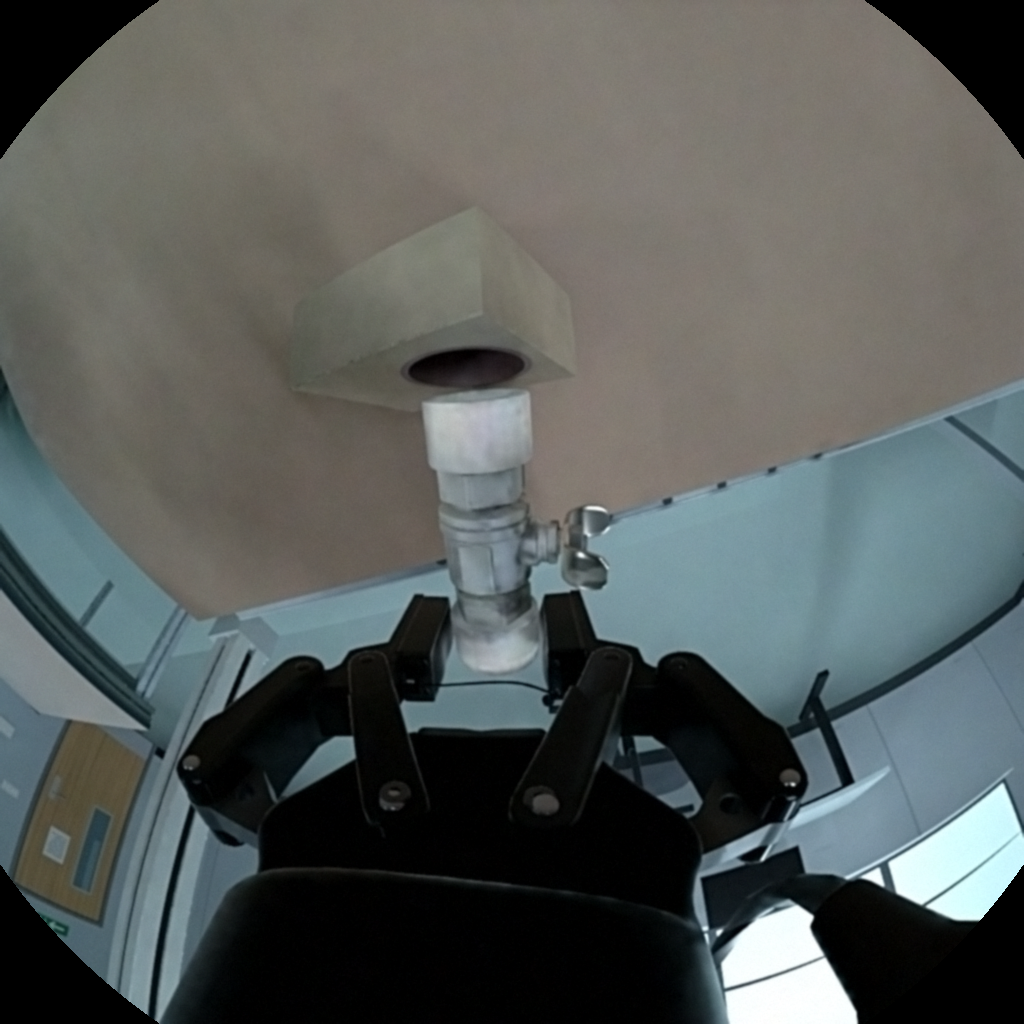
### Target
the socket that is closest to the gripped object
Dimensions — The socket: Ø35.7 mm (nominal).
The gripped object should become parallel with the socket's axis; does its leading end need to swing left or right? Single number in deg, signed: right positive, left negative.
1
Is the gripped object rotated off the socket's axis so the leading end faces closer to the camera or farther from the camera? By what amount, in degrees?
closer, 22 degrees
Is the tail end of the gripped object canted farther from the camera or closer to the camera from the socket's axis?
farther
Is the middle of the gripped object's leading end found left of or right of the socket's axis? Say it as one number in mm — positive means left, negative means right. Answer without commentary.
-2
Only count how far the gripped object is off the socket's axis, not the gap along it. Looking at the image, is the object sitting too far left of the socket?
No
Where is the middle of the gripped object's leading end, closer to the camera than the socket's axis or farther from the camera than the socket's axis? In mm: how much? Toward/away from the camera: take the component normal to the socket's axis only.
farther, 4 mm
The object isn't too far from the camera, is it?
Yes, it is.
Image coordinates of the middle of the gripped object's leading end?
(475, 394)
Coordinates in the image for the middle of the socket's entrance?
(466, 369)
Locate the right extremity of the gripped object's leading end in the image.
(528, 390)
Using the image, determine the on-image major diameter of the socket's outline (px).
117 px
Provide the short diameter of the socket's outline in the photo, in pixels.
37 px
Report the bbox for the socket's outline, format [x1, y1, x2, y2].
[408, 348, 524, 386]
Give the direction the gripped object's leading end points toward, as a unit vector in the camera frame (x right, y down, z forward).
[-0.06, -0.92, -0.39]
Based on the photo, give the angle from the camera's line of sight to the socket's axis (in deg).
72 degrees
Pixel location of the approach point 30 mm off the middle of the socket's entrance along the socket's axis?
(472, 466)
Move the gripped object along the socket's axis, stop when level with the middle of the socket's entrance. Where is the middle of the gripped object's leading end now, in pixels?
(474, 372)
